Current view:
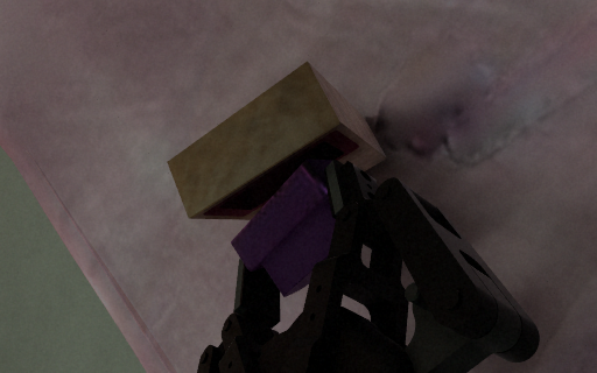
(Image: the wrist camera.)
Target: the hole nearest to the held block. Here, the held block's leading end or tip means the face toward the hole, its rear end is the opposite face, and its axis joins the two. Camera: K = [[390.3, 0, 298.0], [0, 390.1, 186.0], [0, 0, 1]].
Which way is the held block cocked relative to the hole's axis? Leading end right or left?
Left
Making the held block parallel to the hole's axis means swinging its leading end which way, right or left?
Right
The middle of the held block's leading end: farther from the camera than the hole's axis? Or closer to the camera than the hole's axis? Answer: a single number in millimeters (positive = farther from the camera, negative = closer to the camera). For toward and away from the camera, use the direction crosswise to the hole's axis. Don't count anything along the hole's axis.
1
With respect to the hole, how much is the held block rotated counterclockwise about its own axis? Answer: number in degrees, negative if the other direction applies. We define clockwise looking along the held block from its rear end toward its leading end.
11
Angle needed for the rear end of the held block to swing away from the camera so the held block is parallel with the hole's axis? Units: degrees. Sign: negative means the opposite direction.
5
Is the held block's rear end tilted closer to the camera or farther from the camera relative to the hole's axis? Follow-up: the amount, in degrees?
5° closer
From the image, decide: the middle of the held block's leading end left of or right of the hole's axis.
Left
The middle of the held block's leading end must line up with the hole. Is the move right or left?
Right
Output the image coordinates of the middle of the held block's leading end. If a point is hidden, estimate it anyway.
(283, 201)
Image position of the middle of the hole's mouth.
(283, 179)
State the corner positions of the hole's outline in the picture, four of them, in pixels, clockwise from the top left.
(217, 207), (324, 140), (345, 153), (251, 210)
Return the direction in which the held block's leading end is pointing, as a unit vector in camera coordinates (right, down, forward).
[-0.57, -0.75, 0.34]
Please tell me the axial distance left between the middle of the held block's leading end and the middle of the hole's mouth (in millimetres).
11
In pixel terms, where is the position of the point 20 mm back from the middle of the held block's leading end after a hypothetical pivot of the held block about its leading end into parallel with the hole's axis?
(299, 236)
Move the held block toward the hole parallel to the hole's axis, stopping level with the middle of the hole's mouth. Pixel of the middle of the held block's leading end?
(275, 183)
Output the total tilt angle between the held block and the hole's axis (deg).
12
